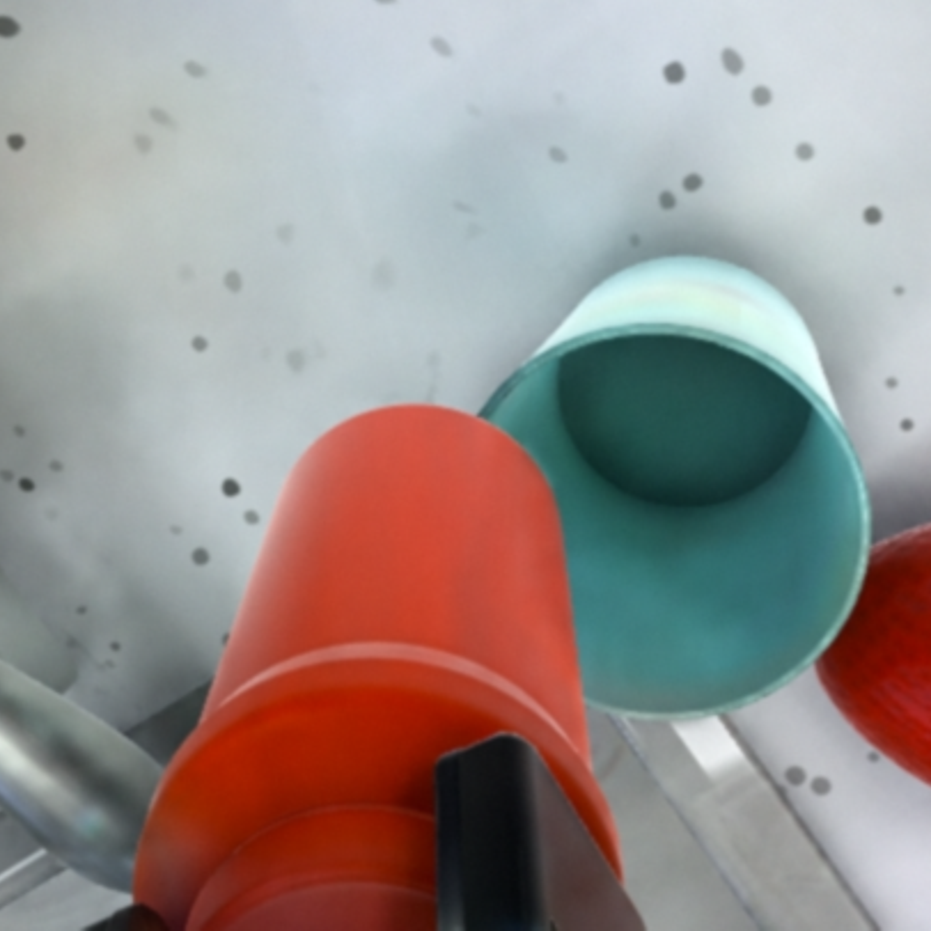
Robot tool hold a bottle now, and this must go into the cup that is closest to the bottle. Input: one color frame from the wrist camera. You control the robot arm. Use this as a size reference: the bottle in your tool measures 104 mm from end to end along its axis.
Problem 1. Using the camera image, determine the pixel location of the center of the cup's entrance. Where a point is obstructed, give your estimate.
(653, 527)
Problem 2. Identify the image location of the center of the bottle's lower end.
(416, 534)
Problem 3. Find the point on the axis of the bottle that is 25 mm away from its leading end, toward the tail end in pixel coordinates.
(406, 634)
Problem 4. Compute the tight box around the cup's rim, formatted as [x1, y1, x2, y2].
[458, 335, 860, 711]
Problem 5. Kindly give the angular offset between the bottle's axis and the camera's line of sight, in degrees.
23
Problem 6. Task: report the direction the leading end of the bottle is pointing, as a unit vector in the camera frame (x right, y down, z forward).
[0.11, -0.34, 0.93]
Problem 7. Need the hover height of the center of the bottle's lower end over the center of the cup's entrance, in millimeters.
20.6
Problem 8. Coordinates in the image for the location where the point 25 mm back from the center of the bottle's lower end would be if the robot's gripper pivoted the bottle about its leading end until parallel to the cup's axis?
(372, 615)
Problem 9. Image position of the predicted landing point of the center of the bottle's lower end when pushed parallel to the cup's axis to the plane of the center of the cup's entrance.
(447, 479)
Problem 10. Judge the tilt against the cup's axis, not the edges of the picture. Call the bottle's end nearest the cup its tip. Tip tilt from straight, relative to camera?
2° toward the camera.
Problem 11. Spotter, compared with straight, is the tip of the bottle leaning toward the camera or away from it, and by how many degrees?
Toward the camera, 2°
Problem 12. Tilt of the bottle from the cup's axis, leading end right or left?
left
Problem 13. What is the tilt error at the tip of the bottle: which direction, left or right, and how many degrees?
Left, 8°
